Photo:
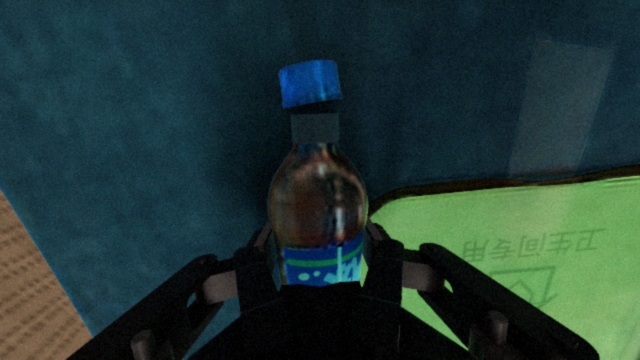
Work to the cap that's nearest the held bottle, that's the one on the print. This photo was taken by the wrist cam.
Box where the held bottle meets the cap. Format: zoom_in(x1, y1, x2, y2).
zoom_in(200, 70, 390, 260)
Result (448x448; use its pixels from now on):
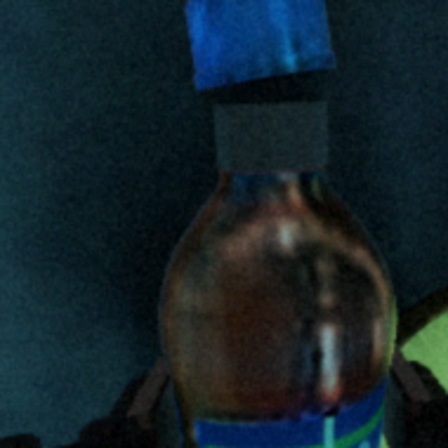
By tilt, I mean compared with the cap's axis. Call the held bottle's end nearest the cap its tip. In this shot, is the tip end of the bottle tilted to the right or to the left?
It's tilted to the right.
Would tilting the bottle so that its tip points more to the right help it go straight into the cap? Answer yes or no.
no
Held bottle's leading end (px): (270, 103)
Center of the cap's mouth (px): (266, 78)
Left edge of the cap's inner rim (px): (205, 89)
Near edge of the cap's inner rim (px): (266, 77)
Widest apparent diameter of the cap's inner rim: 122 px
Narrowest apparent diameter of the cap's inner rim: 3 px
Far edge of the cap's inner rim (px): (266, 79)
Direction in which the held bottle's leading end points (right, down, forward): [-0.03, -0.95, -0.30]
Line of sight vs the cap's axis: 89°
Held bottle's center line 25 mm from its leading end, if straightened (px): (287, 209)
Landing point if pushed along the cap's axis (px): (266, 78)
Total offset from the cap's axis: 0.4 mm
